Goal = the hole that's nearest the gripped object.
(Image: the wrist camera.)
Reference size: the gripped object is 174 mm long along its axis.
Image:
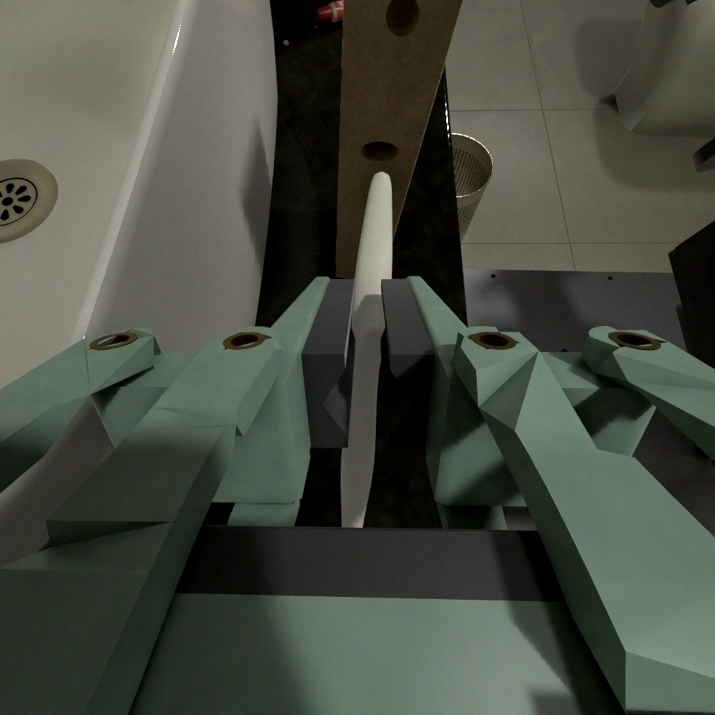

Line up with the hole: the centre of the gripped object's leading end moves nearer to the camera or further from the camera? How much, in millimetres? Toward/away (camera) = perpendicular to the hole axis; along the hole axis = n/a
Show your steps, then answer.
Leading end at (382, 172), hole at (379, 151)
Gap along the axis ≈ 11.6 mm
Pushed straight in, it lands at (384, 148)
Its miss has a component of 3.9 px nearer to the camera
Scale that way ≈ 2.37 px/mm
Offset = 3.9 / 2.37 = 1.6 mm
=> Further, 1.6 mm

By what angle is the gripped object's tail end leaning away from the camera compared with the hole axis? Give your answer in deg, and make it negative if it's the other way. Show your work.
If it were straight, the gripped object would be seen about 44° from end-on
It's seen about 49° from end-on
Its tail end leans 49 - 44 = 5° further from the camera, so its leading end points nearer to the camera
=> +5
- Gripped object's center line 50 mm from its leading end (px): (371, 302)
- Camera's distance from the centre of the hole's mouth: 14.8 cm
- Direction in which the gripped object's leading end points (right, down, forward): [0.09, -0.98, 0.20]
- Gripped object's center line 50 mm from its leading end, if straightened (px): (371, 296)
